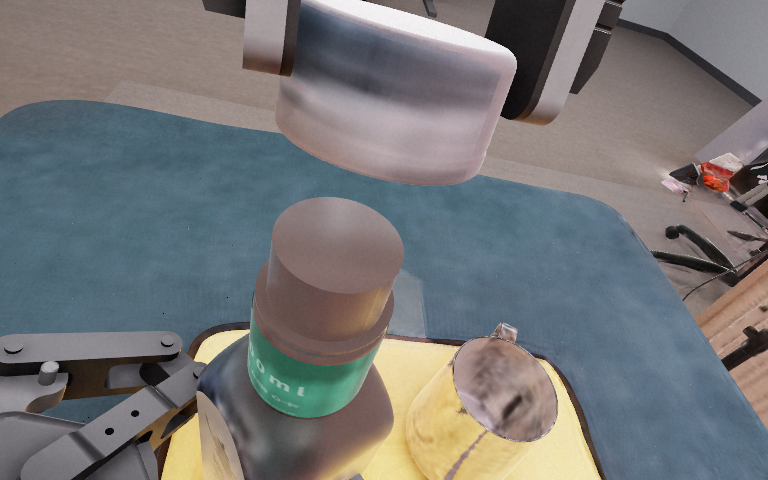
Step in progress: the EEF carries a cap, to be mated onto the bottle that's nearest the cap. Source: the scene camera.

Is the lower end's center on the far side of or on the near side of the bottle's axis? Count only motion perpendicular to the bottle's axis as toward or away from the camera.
Near side
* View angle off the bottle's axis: 46 degrees
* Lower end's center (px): (380, 137)
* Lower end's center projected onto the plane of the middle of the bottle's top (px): (347, 246)
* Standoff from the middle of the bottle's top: 29.9 mm
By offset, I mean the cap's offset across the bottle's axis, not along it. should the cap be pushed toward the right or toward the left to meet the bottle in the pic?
toward the left
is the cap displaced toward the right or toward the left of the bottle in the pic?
toward the right
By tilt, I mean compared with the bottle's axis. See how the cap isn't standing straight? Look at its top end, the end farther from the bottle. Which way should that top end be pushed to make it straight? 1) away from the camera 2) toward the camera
2
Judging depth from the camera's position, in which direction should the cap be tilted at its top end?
Toward the camera's position
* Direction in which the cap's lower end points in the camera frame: [-0.24, 0.82, 0.51]
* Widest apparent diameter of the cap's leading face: 211 px
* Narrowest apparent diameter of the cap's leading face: 69 px
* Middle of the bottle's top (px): (340, 239)
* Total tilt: 12 degrees
